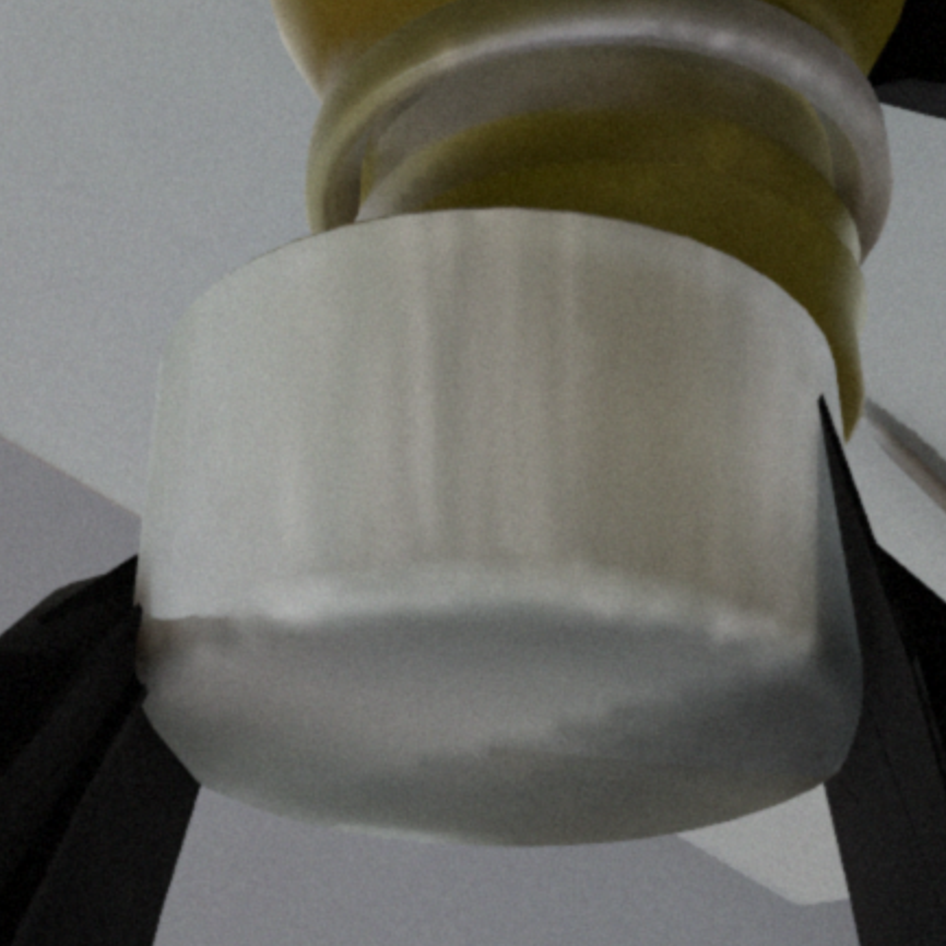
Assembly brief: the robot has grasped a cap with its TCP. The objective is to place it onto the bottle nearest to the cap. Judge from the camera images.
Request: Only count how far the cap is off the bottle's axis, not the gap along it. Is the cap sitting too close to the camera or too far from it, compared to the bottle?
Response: Too close

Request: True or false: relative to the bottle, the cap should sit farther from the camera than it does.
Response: True

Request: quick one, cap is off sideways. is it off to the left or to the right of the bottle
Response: to the left

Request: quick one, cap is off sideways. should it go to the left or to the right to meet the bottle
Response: to the right
